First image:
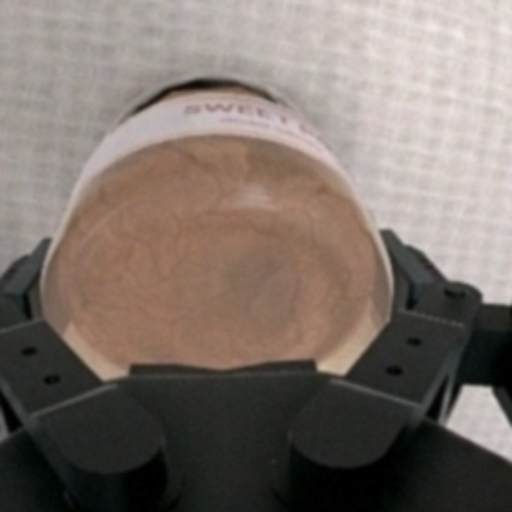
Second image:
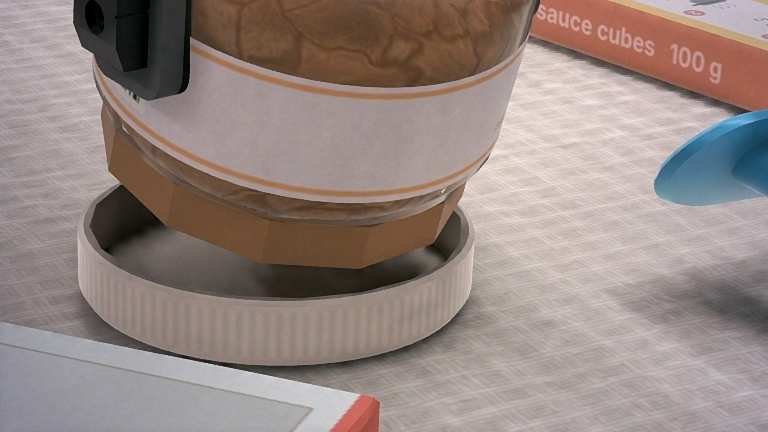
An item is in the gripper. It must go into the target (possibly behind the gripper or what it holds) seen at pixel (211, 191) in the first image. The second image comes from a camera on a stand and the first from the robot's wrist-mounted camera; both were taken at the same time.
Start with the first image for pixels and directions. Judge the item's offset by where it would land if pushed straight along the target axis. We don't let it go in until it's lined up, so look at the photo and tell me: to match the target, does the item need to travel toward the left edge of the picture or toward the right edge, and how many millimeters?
Toward the left edge, 1.1 mm
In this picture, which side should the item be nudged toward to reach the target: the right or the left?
It should be nudged toward the left.
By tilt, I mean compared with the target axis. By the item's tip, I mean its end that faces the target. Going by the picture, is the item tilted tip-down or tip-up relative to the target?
tip-up
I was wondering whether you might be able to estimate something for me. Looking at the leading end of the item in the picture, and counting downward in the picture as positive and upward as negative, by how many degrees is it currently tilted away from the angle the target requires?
-16.4°
